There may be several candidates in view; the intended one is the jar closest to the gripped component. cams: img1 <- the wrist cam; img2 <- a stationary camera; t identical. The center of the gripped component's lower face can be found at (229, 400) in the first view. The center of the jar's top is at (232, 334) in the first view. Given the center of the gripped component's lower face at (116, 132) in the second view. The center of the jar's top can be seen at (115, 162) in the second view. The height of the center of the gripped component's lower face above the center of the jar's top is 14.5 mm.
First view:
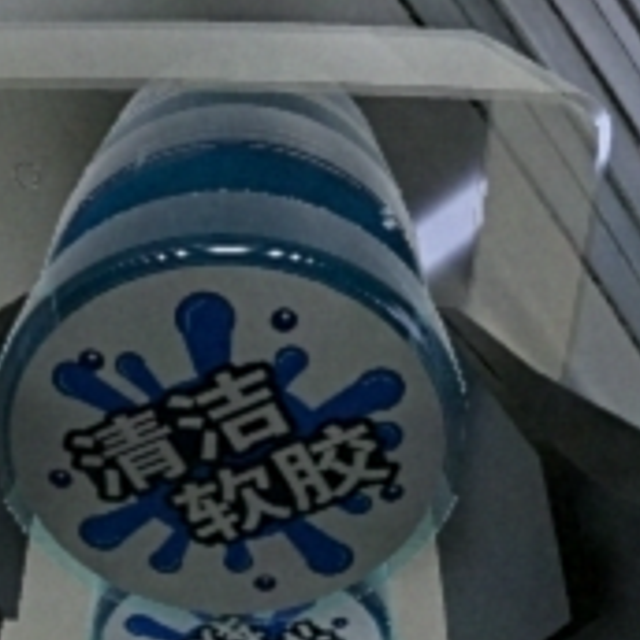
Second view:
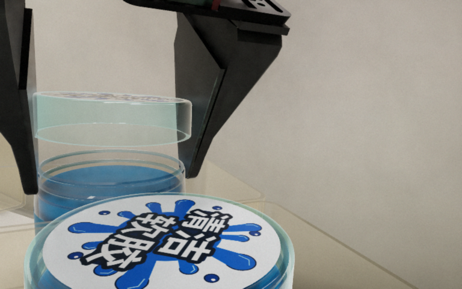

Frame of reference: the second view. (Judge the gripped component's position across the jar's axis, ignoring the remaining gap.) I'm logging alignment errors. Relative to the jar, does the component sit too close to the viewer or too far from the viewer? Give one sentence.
It sits too close to the viewer.
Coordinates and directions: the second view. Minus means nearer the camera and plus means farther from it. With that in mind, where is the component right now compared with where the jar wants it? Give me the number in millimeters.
-3.1 mm
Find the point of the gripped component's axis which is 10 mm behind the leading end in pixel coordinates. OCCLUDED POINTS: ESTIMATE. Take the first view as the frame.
(227, 439)
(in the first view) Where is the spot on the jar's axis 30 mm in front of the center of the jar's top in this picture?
(225, 445)
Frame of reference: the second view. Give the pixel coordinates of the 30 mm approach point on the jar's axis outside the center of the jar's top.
(115, 96)
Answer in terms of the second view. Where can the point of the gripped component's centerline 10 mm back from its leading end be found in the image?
(116, 110)
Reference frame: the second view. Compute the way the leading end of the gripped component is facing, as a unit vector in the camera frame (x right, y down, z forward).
[-0.07, 0.98, 0.17]
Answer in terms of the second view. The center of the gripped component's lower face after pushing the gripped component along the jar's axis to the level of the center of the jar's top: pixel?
(116, 164)
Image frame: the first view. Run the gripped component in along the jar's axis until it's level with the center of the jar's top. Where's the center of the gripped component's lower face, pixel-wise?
(232, 351)
